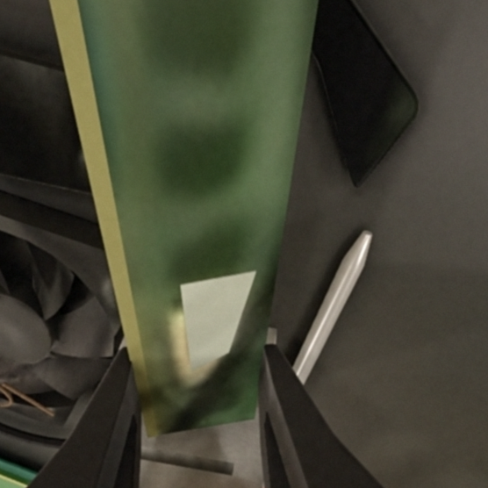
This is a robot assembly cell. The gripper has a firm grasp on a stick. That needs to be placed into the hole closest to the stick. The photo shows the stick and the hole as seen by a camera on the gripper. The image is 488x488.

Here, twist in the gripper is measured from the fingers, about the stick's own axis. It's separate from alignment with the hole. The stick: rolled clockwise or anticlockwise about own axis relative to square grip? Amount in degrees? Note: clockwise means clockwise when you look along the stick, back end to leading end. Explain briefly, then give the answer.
Across its leading end, its midline runs from (146, 431) to (253, 413)
Square in the fingers, that would run from (146, 423) to (254, 421)
So it's rolled about 10° anticlockwise
Answer: 10 deg anticlockwise
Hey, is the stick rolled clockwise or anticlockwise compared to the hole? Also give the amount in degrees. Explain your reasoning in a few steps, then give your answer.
Across its leading end, its midline runs from (146, 431) to (253, 413)
Matched to the hole, that would run from (147, 415) to (254, 429)
So it's rolled about 20° anticlockwise
Answer: 20 deg anticlockwise
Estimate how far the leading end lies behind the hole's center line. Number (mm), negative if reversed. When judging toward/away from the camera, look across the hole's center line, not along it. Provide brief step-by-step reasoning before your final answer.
Leading end at (200, 422), hole at (182, 460)
Gap along the axis ≈ 14.6 mm
Pushed straight in, it lands at (195, 451)
Its miss has a component of 10.4 px away from the viewer
Scale that way ≈ 2.82 px/mm
Offset = 10.4 / 2.82 = 3.7 mm
Answer: 3.7
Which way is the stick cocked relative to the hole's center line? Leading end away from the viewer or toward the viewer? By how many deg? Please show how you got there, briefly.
If it were straight, the stick would be seen about 37° from end-on
It's seen about 31° from end-on
Its back end leans 37 - 31 = 6° toward the viewer, so its leading end points away from the viewer
Answer: 6 deg away
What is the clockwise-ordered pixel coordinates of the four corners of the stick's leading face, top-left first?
(145, 425), (251, 407), (254, 419), (147, 437)
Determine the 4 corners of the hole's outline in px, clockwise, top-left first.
(133, 444), (234, 463), (232, 476), (129, 457)
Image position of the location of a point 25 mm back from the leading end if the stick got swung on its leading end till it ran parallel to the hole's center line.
(209, 358)
